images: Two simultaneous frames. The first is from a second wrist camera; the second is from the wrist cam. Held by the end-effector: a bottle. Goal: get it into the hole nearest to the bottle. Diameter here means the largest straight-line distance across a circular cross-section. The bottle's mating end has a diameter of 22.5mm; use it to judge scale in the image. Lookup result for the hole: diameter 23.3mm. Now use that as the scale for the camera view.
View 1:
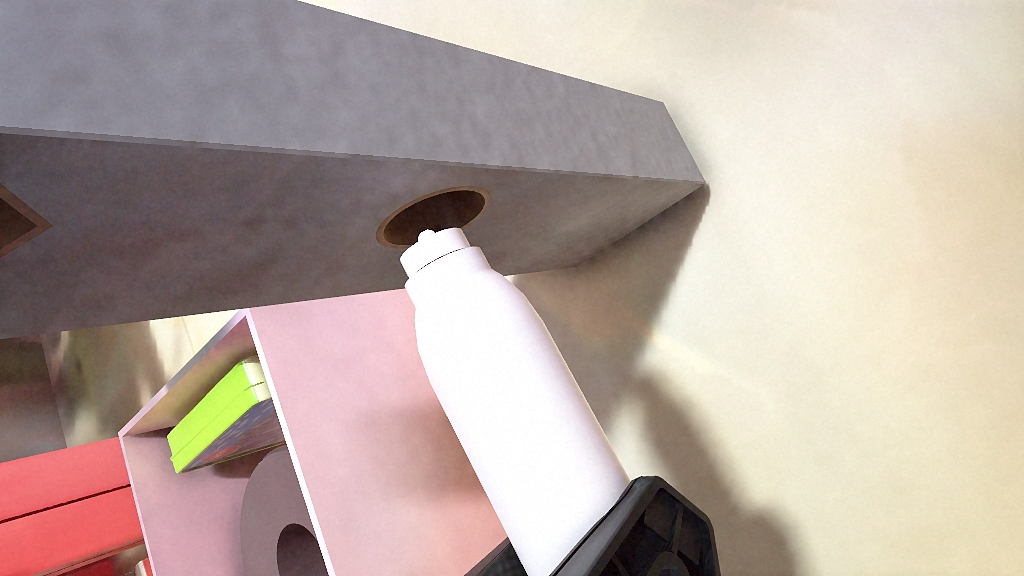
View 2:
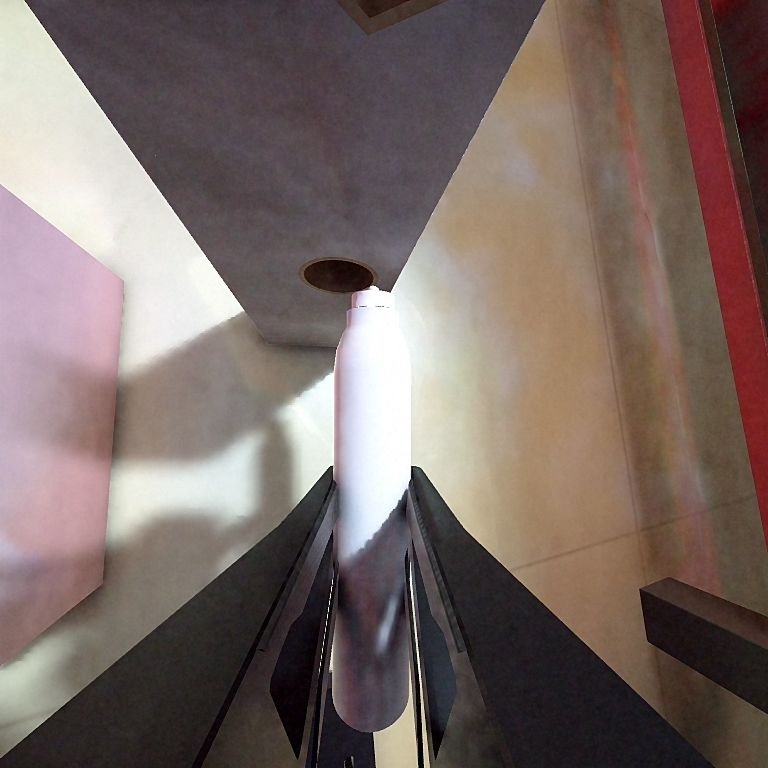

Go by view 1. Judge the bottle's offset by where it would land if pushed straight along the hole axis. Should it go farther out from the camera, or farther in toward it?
Farther out from the camera, 16 mm.
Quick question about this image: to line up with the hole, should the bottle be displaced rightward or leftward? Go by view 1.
It should be displaced rightward.
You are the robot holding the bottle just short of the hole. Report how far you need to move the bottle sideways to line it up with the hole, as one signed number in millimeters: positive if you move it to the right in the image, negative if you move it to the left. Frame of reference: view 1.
+3 mm
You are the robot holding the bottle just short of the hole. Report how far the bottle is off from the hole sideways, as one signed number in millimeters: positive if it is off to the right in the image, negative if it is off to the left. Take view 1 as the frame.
-3 mm
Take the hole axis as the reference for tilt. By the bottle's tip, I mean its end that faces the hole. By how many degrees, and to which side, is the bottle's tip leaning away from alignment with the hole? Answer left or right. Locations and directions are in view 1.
6 degrees, left
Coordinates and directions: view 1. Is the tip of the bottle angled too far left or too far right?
Too far left
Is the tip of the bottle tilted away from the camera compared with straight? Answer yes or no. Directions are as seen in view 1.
no
